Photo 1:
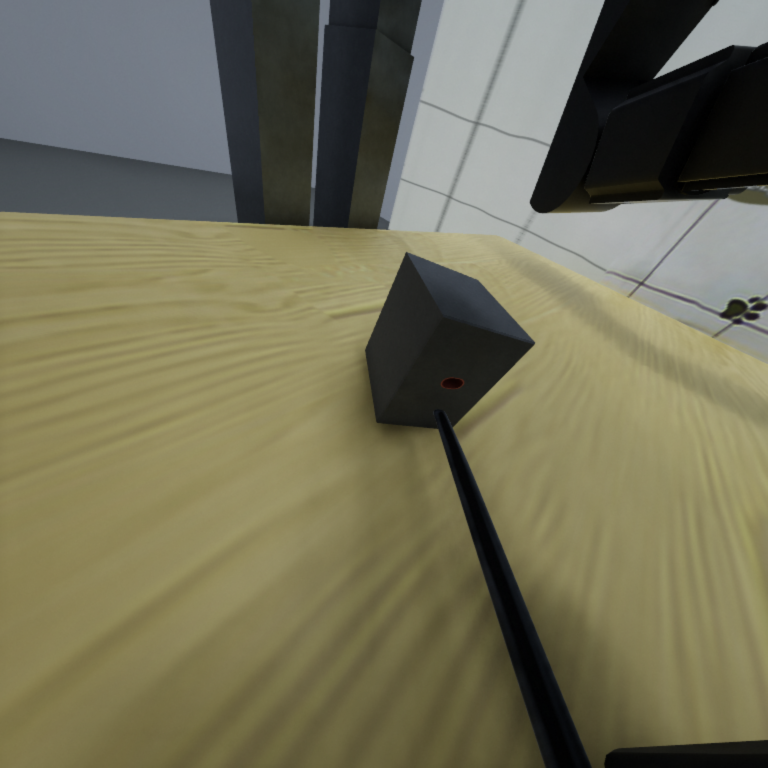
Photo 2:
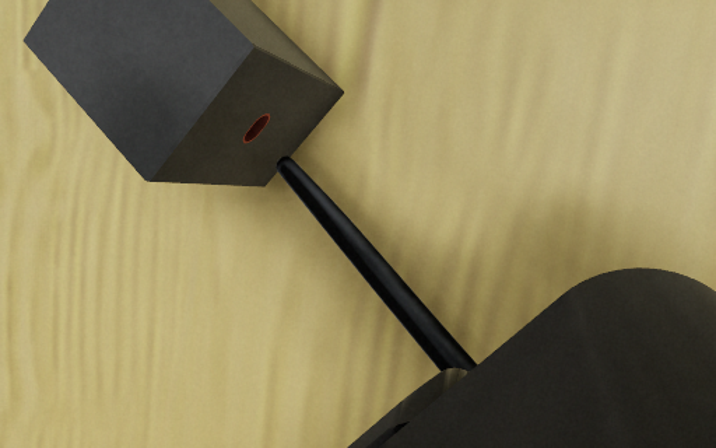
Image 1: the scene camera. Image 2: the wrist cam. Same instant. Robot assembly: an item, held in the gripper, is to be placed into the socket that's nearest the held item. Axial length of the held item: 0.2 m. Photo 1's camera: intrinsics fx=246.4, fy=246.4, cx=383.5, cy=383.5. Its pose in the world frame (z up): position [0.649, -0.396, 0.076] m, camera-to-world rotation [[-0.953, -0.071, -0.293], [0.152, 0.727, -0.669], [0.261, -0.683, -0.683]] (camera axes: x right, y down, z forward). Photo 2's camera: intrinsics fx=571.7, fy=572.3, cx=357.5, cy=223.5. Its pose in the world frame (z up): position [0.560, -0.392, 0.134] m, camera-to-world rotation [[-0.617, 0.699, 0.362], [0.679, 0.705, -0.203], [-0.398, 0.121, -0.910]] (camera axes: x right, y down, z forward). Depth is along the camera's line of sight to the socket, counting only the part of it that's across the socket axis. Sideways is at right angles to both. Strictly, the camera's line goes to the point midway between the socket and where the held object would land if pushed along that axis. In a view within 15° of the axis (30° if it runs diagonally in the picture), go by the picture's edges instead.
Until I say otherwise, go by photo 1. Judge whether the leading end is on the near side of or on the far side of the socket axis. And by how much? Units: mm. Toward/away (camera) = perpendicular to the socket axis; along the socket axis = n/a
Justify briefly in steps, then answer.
Photo 1: leading end at (438, 409), socket at (452, 383)
Photo 2: leading end at (279, 159), socket at (256, 128)
Let g be the gap along the axis, d the offset away from photo 1's camera, and s the offset to the right in photo 1
s ≈ -7.4 mm
In photo 1 it looks 6.0 mm out along the axis: 0.8 g + 0.6 d + 0.03 s = 6.0
In photo 2 it looks -1.0 mm across the axis (right is positive): 0.88 d + 0.47 s = -1.0
Solving: g = 5.7 mm, d = 2.8 mm
Answer: 2.8 mm to the far side
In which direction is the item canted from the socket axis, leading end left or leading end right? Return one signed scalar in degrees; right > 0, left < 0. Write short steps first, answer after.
Leading end at (438, 409)
50 mm back along its center line: (514, 624)
If it were straight, that would be at (518, 622)
The difference has a component of 3.1 px left
At about 5.61 px/mm, that's 3.1 / 5.61 = 0.6 mm
Its rear end leans asin(0.6 / 50) = 1° that way, so its leading end points right
Answer: 1
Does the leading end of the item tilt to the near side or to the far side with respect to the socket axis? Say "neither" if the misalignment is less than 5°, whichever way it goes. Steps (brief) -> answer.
Leading end at (438, 409)
50 mm back along its center line: (514, 624)
If it were straight, that would be at (518, 622)
The difference has a component of 2.0 px to the near side
At about 0.67 px/mm, that's 2.0 / 0.67 = 3.0 mm
Its rear end leans asin(3.0 / 50) = 3° that way, so its leading end points to the far side
Answer: neither
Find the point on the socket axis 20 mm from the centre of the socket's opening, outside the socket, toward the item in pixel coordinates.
(477, 437)
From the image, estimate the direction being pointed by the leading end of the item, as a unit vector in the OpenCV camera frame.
[-0.12, -0.70, 0.71]
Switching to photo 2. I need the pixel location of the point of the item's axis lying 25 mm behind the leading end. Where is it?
(349, 241)
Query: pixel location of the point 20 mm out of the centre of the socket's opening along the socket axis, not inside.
(317, 192)
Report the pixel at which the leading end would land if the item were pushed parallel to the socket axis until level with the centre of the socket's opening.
(263, 142)
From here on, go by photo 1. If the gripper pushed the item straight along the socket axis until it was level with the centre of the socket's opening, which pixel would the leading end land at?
(433, 396)
